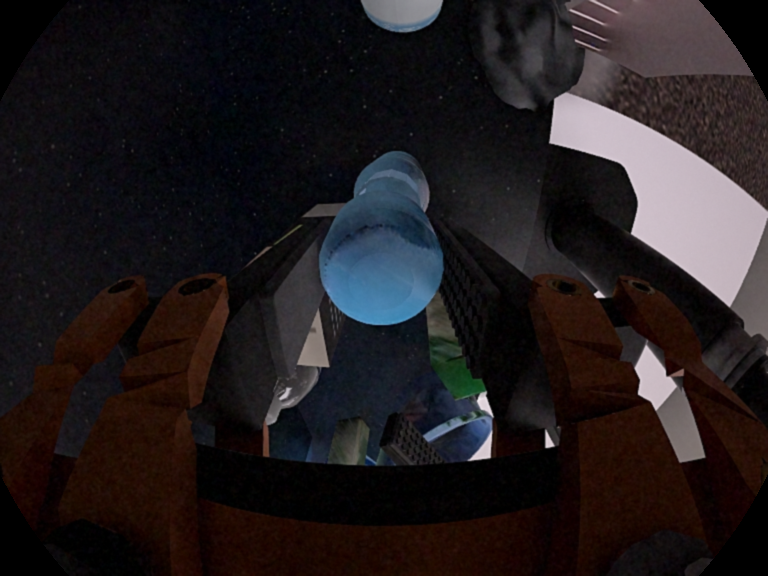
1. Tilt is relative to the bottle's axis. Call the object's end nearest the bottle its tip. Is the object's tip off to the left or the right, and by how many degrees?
The left, 5°
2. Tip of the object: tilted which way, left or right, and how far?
5° to the left
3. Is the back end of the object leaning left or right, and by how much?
Right, 5°
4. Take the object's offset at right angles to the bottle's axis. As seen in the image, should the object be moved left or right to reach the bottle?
Left
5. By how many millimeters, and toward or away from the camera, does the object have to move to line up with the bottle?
3.7 mm toward the camera.
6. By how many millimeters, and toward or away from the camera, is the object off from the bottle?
3.7 mm away from the camera.
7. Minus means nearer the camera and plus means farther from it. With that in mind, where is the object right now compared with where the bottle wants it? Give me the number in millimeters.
+3.7 mm
